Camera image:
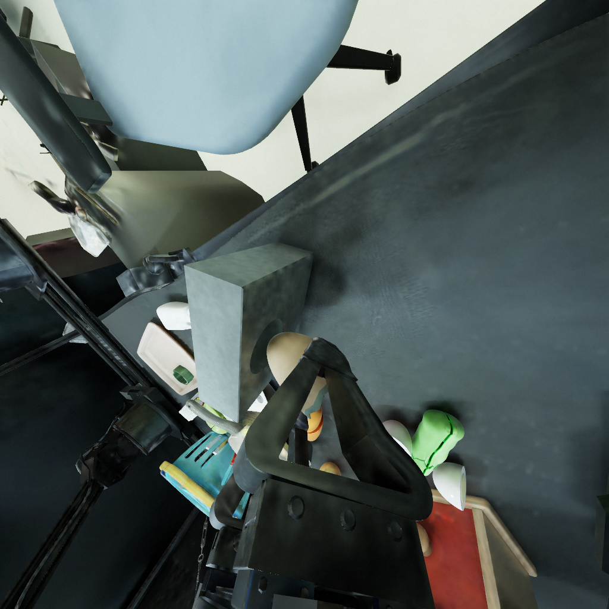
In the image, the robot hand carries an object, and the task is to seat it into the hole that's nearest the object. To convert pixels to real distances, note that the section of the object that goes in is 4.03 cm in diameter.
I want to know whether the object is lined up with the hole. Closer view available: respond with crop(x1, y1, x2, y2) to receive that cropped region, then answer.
crop(210, 260, 350, 400)
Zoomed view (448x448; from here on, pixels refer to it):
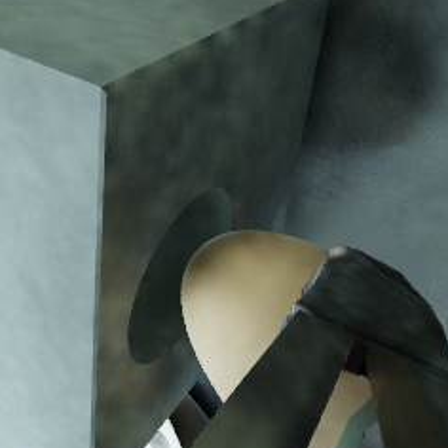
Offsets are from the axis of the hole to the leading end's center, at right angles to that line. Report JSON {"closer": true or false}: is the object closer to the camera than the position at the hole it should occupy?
{"closer": true}
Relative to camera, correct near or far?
Far
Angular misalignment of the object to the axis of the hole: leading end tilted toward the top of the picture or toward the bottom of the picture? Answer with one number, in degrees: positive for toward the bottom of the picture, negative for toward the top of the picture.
-15
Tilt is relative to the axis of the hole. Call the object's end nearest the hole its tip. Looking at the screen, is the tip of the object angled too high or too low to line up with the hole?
Too high
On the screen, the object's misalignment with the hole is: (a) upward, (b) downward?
(a) upward
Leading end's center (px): (197, 253)
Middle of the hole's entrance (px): (185, 274)
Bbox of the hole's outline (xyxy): [128, 188, 232, 364]
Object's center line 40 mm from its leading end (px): (340, 374)
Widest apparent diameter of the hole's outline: 193 px
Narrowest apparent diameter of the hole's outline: 67 px
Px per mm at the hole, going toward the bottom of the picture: 4.5
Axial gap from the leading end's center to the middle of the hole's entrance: 2.3 mm
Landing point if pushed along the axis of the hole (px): (188, 249)
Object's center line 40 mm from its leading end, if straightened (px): (365, 328)
